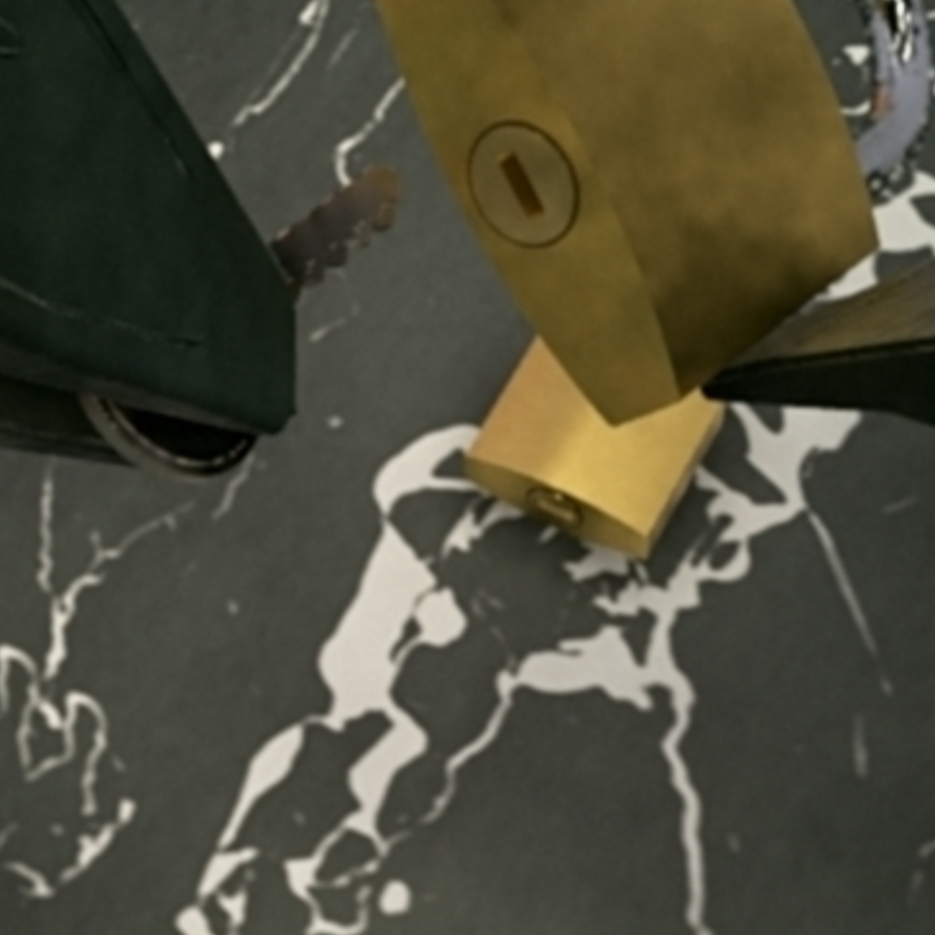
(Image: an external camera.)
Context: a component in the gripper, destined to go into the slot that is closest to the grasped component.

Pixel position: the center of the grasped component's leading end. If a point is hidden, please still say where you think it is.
[391, 178]
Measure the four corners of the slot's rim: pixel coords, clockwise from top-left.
[495, 159], [513, 149], [547, 212], [529, 221]
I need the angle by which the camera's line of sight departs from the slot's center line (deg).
40
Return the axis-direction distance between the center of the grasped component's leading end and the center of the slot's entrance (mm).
10.8
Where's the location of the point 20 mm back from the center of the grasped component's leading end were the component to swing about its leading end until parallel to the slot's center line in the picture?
[248, 263]
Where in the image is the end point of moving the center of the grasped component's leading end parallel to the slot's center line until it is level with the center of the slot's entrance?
[462, 136]
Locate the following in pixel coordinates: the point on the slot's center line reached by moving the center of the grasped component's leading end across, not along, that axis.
[452, 229]
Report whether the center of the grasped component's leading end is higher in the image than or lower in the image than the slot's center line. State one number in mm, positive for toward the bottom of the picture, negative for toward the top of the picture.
-6.4
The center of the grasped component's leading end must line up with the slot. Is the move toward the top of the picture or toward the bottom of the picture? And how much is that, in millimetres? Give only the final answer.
6.4 mm down
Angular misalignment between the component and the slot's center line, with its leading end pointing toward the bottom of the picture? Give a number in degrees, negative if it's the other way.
-5
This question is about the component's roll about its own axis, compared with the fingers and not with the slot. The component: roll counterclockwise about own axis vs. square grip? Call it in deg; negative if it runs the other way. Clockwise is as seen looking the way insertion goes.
5
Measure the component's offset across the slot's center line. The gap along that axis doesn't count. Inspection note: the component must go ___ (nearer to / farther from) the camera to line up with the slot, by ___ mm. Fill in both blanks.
Nearer to, 3.0 mm
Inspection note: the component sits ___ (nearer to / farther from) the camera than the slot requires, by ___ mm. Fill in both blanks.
Farther from, 3.0 mm
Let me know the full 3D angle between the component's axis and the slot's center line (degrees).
5
